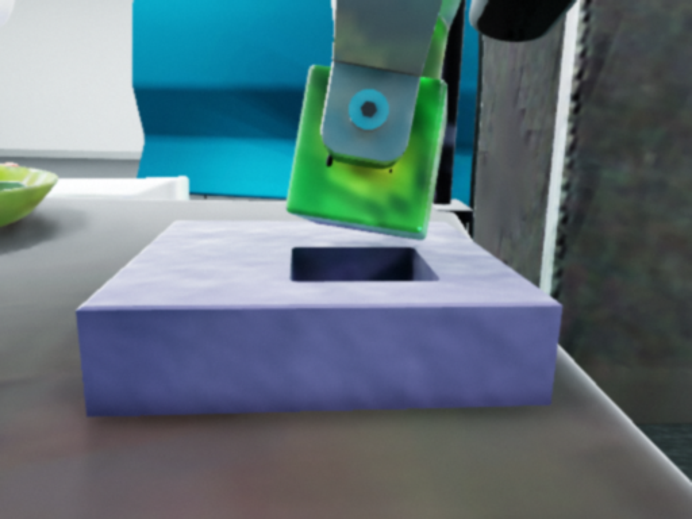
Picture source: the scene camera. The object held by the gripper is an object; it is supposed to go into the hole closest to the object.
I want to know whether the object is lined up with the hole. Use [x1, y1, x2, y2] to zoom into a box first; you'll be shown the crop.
[200, 70, 470, 340]
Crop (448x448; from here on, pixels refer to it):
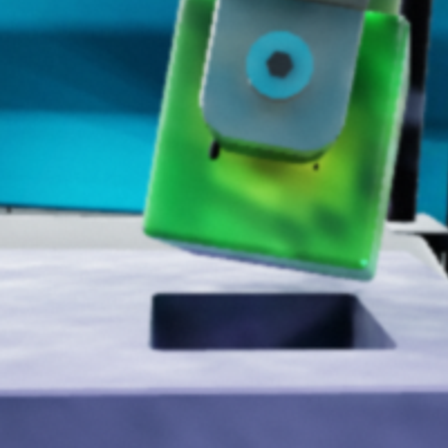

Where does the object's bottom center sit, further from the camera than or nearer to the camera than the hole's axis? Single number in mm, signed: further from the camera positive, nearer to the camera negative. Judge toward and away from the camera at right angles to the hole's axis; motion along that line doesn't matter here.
7

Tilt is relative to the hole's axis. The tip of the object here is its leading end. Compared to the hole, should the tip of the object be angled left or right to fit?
Right.

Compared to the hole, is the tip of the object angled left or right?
Left.

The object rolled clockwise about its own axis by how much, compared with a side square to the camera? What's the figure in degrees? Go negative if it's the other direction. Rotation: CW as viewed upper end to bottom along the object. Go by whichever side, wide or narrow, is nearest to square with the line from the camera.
8

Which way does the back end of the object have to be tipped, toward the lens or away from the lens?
Toward the lens

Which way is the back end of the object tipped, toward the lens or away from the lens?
Away from the lens

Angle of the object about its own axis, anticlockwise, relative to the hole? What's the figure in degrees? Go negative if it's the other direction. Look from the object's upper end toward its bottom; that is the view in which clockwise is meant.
-16

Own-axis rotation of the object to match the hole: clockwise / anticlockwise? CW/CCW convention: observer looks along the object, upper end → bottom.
Anticlockwise

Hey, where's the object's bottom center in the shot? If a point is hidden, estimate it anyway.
(266, 261)

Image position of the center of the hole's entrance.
(263, 318)

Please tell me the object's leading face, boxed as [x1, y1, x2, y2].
[136, 234, 373, 284]

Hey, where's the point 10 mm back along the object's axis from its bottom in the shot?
(277, 197)

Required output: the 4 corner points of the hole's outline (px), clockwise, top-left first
(150, 292), (353, 293), (403, 349), (148, 351)

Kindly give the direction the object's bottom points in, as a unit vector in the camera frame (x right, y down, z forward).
[-0.17, 0.99, 0.00]

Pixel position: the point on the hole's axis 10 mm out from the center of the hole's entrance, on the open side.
(265, 251)

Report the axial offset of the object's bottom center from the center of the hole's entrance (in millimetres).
7

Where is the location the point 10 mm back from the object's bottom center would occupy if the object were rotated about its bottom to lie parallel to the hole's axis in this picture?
(268, 196)

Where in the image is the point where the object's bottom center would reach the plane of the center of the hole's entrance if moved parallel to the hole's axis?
(265, 307)

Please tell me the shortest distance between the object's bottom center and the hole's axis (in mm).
7

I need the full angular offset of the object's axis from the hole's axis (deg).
16
